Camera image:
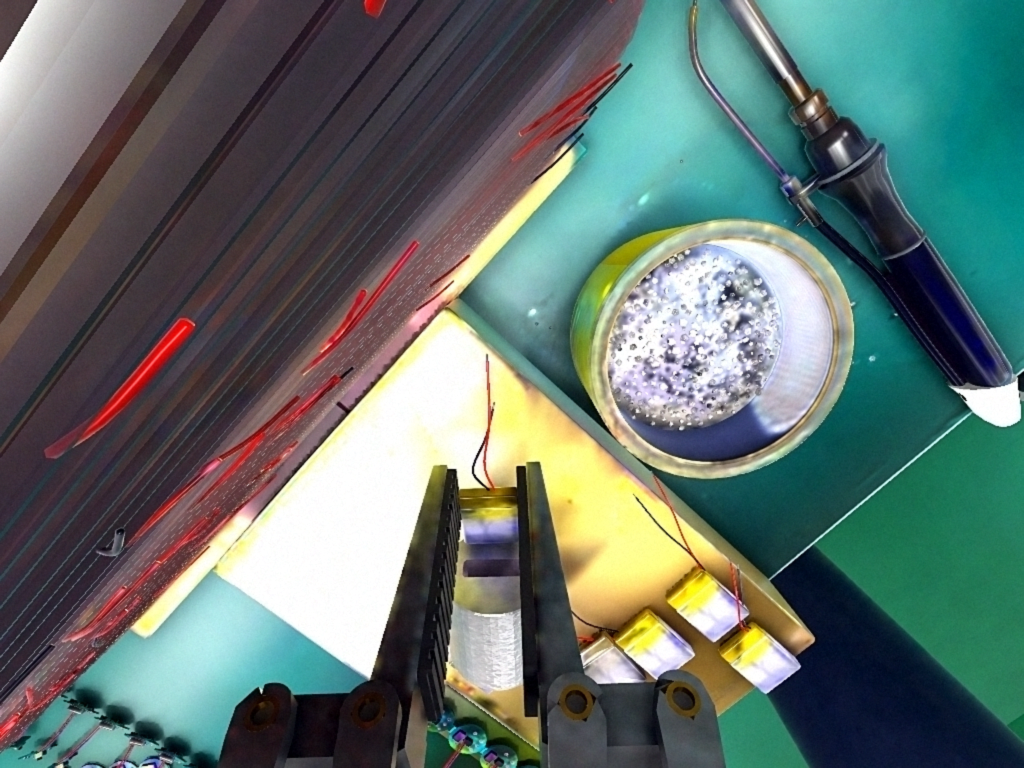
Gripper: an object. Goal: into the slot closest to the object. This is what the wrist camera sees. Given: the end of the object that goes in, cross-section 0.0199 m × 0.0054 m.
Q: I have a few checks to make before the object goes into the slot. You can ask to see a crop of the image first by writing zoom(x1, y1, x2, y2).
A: zoom(340, 340, 610, 610)
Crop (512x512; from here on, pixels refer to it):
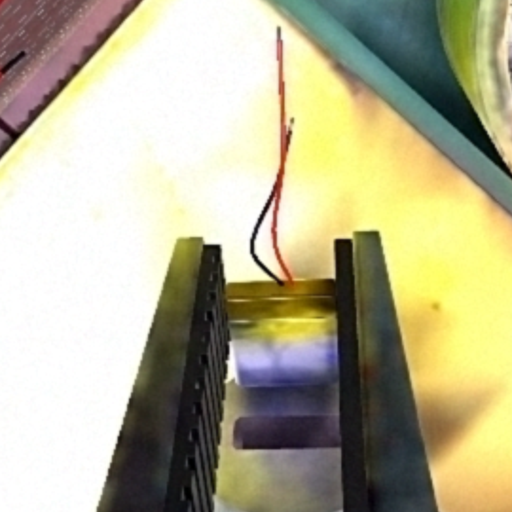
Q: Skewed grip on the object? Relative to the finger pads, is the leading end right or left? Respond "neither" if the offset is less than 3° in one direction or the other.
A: neither
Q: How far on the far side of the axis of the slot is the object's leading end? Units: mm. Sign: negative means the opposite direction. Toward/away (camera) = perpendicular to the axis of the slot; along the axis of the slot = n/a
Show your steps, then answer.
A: Leading end at (289, 374), slot at (294, 432)
Gap along the axis ≈ 1.8 mm
Pushed straight in, it lands at (289, 381)
Its miss has a component of 51.1 px away from the camera
Scale that way ≈ 4.13 px/mm
Offset = 51.1 / 4.13 = 12.4 mm
So: 12.4
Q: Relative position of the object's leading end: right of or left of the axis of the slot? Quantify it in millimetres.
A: 0.4 mm left
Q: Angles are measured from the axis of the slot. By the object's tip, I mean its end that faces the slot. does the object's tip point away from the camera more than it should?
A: yes
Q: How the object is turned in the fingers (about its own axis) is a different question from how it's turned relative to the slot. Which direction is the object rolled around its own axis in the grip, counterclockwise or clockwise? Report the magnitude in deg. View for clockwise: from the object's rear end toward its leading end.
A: 0°
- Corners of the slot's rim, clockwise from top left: (234, 417), (355, 414), (356, 447), (231, 450)
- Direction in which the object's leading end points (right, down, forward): [0.02, 0.72, 0.69]
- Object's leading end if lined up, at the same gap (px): (294, 425)
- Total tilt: 17°
